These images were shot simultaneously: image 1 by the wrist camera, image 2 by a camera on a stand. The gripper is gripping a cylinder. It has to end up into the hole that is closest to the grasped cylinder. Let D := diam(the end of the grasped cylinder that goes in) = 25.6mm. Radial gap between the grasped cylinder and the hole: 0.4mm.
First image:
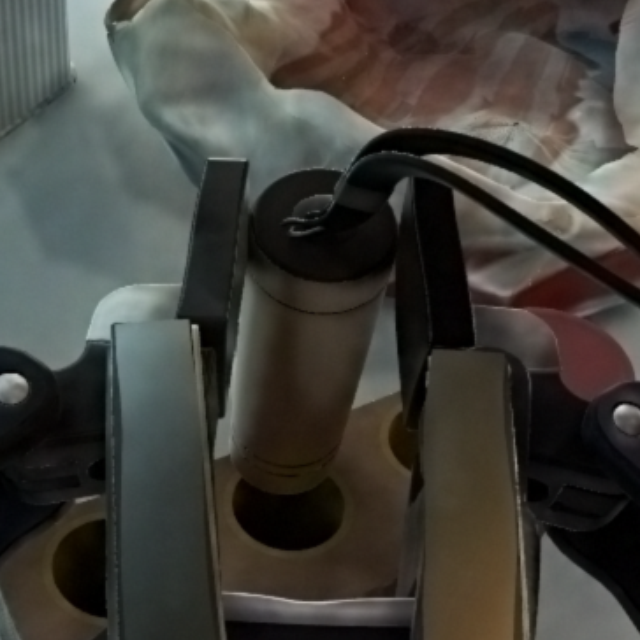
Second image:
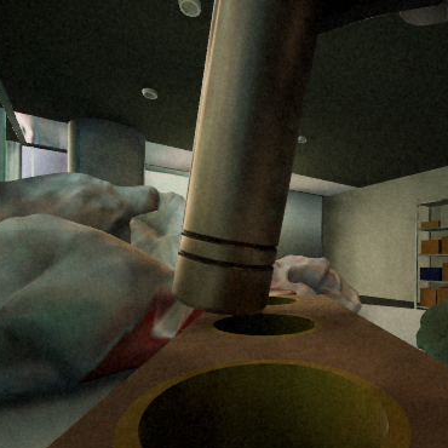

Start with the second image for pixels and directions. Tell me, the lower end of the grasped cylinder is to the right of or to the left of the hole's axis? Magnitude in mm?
11.8 mm left
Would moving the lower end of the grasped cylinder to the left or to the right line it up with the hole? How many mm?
11.8 mm right
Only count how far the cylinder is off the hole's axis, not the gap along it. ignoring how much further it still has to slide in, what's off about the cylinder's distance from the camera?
it's too far
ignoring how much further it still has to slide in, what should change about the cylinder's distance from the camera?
make it closer
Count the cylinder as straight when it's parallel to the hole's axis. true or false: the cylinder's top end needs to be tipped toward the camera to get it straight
false
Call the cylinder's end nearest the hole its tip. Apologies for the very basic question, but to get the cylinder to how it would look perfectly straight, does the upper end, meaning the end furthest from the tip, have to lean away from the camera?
Yes
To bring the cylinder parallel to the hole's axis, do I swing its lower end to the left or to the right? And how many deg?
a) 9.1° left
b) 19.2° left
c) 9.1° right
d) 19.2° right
c
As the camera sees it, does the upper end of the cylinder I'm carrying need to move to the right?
No
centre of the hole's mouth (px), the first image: [288, 504]
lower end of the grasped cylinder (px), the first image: [282, 447]
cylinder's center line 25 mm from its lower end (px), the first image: [292, 399]
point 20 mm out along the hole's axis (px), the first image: [299, 454]
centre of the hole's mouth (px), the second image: [264, 322]
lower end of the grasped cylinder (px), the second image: [220, 299]
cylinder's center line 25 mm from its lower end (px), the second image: [235, 209]
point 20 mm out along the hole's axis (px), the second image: [265, 246]
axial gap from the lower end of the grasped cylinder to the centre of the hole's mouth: 5.4 mm
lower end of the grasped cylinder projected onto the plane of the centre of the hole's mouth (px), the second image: [220, 319]
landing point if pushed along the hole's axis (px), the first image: [280, 461]
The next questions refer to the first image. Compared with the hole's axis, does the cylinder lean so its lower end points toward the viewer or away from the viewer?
away
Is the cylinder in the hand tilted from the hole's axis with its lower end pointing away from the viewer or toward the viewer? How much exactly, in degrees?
12.3° away
